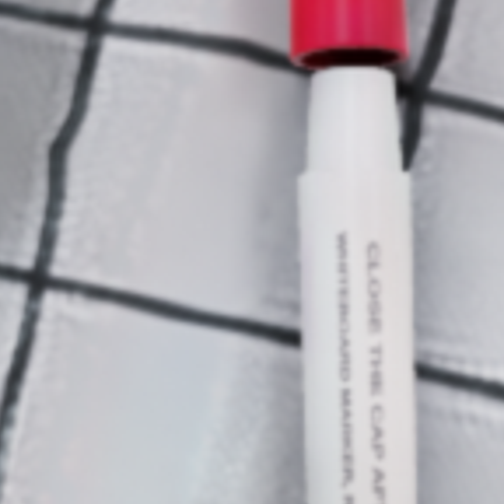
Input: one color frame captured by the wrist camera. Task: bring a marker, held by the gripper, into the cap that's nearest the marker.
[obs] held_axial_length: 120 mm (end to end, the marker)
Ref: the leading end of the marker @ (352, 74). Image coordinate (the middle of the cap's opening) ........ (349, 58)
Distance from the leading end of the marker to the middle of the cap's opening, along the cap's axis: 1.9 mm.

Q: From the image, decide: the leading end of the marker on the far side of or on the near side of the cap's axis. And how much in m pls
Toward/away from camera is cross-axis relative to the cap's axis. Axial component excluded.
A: Far side, 0.002 m

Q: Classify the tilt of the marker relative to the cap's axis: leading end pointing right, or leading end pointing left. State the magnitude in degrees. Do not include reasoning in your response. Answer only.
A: Right, 1°

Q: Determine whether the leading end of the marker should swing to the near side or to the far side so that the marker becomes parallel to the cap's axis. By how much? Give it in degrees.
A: Near side, 1°
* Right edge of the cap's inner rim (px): (399, 56)
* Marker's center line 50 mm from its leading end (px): (360, 440)
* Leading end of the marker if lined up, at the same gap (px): (350, 72)
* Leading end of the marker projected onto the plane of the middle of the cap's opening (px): (351, 61)
